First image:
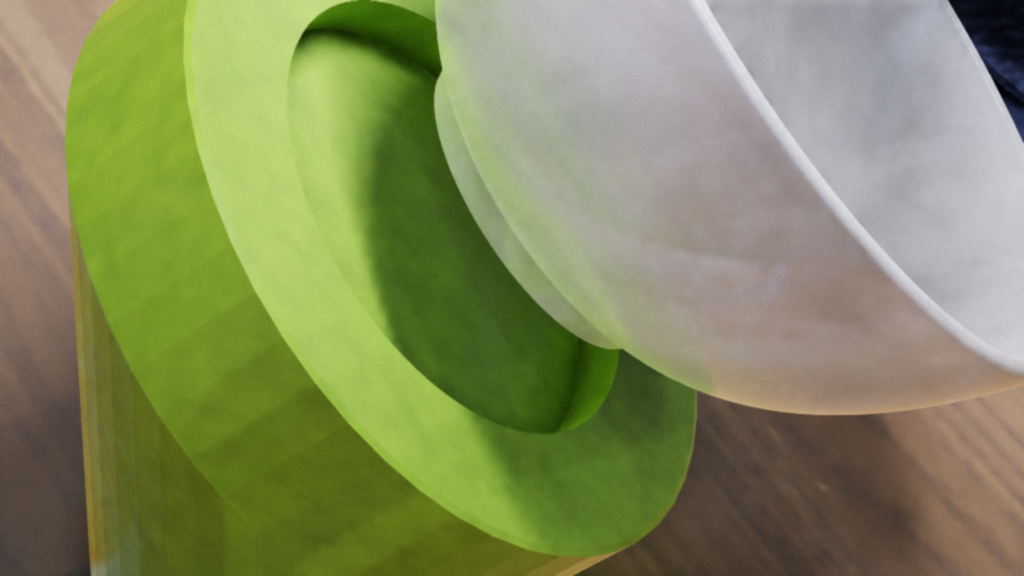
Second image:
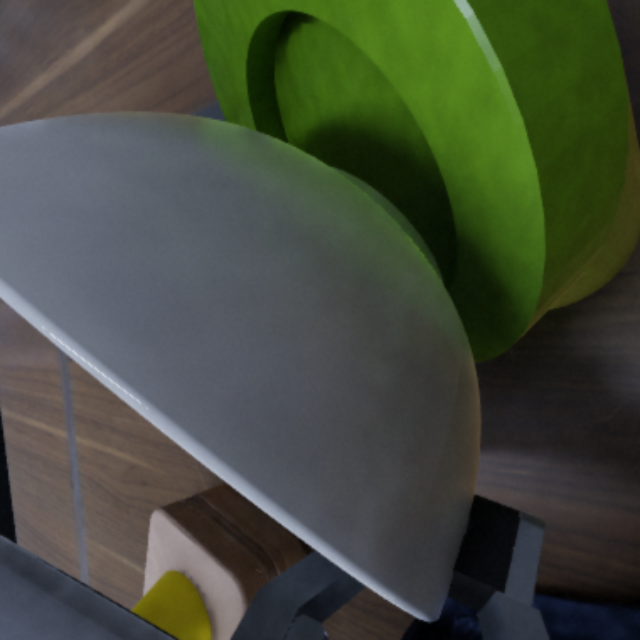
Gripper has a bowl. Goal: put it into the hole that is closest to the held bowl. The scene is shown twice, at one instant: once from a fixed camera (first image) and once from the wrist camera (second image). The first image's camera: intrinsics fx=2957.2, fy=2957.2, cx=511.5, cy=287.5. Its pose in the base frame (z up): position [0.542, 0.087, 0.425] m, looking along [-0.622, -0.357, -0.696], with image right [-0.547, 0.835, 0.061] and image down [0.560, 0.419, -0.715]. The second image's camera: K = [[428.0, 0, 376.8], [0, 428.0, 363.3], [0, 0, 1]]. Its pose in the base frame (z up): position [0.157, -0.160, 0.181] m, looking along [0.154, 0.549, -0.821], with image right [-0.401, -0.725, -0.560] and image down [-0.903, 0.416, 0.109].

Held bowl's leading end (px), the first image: [539, 204]
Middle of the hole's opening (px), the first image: [461, 212]
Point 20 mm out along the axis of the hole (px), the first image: [547, 158]
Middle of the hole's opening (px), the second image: [343, 191]
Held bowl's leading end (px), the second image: [363, 254]
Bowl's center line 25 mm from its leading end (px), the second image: [308, 313]
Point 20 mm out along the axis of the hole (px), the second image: [288, 229]
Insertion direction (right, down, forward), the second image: [0.71, -0.63, 0.30]
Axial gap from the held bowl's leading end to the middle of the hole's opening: 4.6 mm
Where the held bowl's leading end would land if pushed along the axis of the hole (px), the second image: [374, 246]
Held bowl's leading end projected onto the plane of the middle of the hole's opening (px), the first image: [520, 216]
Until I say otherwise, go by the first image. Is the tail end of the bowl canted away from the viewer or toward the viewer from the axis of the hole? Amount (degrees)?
8° away
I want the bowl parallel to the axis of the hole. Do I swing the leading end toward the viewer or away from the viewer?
Away
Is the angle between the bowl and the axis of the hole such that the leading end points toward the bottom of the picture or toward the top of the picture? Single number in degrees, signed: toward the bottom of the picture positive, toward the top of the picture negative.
+1
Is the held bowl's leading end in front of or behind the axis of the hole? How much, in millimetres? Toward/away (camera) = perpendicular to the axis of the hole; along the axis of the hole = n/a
16.6 mm behind
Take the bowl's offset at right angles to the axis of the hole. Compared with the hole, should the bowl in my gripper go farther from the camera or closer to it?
It should go closer to the camera.
